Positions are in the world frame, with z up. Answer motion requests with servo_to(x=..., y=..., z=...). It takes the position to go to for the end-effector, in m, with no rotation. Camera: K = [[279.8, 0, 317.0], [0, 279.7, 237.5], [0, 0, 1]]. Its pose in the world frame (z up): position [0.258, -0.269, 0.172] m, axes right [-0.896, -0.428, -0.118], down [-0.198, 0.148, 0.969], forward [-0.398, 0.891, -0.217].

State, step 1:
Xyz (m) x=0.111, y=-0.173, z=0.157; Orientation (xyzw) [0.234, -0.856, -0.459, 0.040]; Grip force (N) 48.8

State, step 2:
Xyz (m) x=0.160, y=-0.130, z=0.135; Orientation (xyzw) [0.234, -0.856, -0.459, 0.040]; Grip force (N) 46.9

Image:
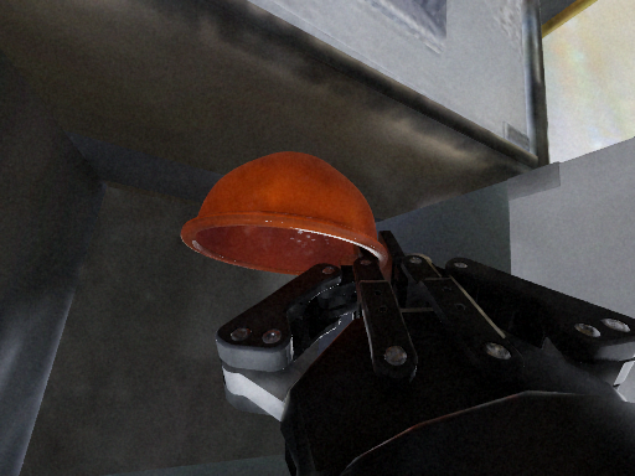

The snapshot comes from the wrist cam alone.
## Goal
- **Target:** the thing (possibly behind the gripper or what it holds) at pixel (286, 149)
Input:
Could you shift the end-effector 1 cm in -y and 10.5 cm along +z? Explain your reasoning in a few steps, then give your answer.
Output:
Now at x=0.160, y=-0.130, z=0.135
Move by x=0.000, y=-0.010, z=0.105
x: 0.160 + 0.000 = 0.160
y: -0.130 - 0.010 = -0.140
z: 0.135 + 0.105 = 0.240
Final answer: servo_to(x=0.160, y=-0.140, z=0.240)
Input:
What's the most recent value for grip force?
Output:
46.9 N
